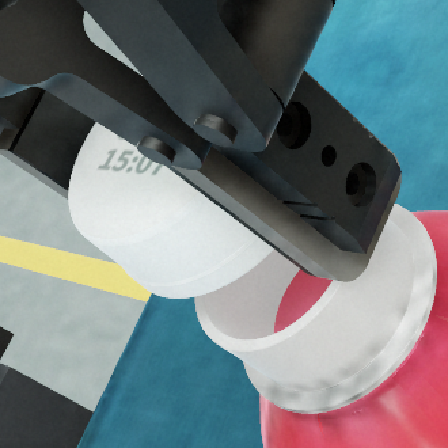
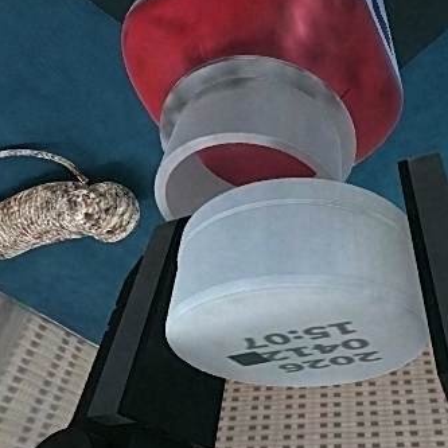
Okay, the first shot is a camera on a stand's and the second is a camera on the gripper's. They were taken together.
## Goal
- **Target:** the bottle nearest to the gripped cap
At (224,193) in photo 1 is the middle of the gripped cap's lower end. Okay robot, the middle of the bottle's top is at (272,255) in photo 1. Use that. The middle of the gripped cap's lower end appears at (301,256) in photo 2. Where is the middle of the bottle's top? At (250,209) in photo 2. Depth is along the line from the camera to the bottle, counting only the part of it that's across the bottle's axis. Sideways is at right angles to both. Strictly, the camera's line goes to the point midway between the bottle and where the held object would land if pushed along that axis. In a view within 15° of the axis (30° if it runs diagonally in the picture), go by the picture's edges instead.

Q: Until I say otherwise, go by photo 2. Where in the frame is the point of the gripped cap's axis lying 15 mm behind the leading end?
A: (300,338)
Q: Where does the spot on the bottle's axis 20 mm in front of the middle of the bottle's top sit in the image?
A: (234,305)
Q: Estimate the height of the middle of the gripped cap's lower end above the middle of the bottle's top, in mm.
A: 8 mm
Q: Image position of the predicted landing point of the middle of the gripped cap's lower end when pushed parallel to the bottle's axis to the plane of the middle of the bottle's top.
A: (303,220)
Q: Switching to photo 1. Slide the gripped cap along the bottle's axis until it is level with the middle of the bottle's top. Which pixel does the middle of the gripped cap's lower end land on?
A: (255,218)
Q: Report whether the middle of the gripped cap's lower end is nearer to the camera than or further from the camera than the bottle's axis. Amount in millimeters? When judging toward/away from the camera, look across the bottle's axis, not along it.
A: Further, 10 mm
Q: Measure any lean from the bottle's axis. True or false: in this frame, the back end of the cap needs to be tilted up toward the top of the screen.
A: False
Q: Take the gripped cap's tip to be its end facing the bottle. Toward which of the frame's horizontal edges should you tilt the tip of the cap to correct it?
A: Toward the top edge
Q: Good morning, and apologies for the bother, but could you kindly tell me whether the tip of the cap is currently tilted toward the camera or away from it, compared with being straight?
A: Toward
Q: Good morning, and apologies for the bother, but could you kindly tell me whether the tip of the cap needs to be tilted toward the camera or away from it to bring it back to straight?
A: Away
